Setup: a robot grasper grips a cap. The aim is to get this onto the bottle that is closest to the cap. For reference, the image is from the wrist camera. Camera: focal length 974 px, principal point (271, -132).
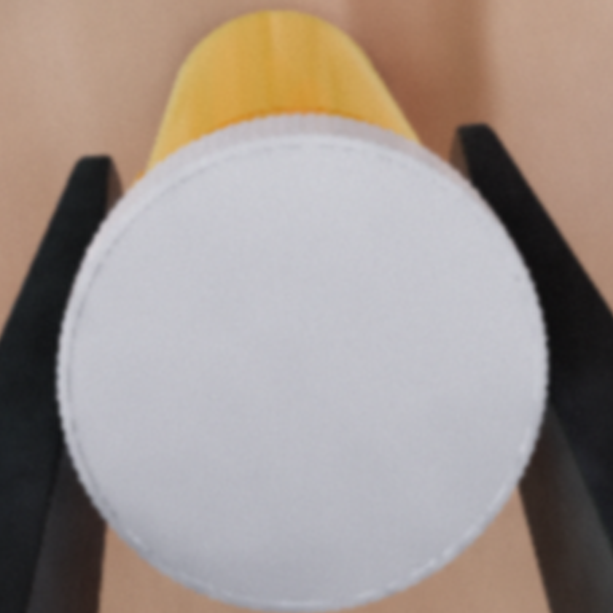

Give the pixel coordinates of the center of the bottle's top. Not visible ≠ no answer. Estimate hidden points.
(297, 285)
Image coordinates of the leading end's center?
(300, 341)
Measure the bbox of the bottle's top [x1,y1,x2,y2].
[118, 108, 475, 459]
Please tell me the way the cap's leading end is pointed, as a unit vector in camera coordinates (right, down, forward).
[-0.04, -0.04, 1.00]
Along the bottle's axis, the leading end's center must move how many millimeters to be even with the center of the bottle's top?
15.4 mm
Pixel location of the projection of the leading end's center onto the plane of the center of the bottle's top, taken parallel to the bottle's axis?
(292, 270)
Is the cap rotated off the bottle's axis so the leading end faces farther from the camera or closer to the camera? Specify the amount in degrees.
0°
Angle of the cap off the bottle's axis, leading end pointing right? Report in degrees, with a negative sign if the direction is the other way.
0
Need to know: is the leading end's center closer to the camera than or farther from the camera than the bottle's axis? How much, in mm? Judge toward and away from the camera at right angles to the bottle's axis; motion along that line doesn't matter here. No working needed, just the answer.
Closer, 1.9 mm
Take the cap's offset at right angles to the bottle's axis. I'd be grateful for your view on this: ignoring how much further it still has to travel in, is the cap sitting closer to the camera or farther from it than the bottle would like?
closer
